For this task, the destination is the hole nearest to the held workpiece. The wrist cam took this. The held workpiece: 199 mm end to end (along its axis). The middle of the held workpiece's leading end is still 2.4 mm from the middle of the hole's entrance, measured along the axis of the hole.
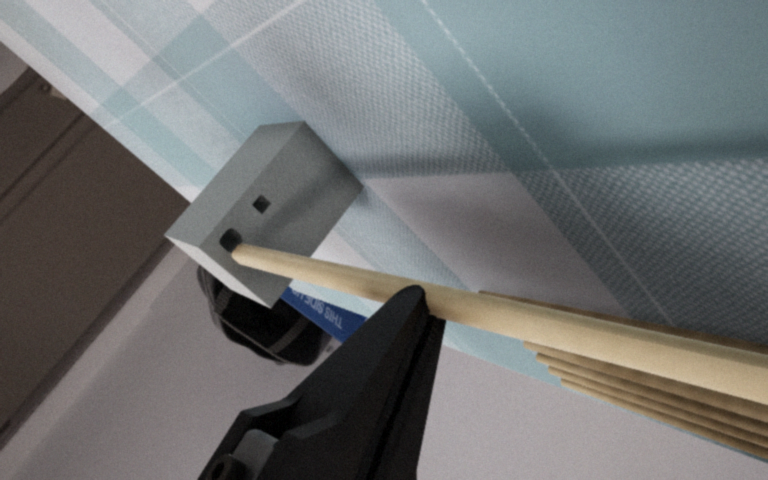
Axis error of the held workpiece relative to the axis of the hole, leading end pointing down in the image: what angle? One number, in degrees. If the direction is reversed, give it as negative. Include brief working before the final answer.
Leading end at (241, 253)
50 mm back along its center line: (314, 271)
If it were straight, that would be at (318, 280)
The difference has a component of 7.0 px up in the image
At about 4.09 px/mm, that's 7.0 / 4.09 = 1.7 mm
Its tail end leans asin(1.7 / 50) = 2° that way, so its leading end points down in the image
Final answer: 2
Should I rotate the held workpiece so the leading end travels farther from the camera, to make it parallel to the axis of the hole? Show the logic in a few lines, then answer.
If it were straight, the held workpiece would be seen about 23° from end-on
It's seen about 21° from end-on
Its tail end leans 23 - 21 = 2° closer to the camera, so its leading end points farther from the camera
Final answer: no
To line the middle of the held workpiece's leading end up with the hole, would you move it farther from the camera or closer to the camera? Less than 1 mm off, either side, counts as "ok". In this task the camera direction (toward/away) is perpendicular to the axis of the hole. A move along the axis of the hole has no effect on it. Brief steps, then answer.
Leading end at (241, 253), hole at (231, 240)
Gap along the axis ≈ 2.4 mm
Pushed straight in, it lands at (238, 252)
Its miss has a component of 10.5 px farther from the camera
Scale that way ≈ 3.02 px/mm
Offset = 10.5 / 3.02 = 3.5 mm
Final answer: closer
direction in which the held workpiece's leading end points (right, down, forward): [-0.55, -0.07, 0.83]
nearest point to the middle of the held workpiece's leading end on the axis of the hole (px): (234, 241)
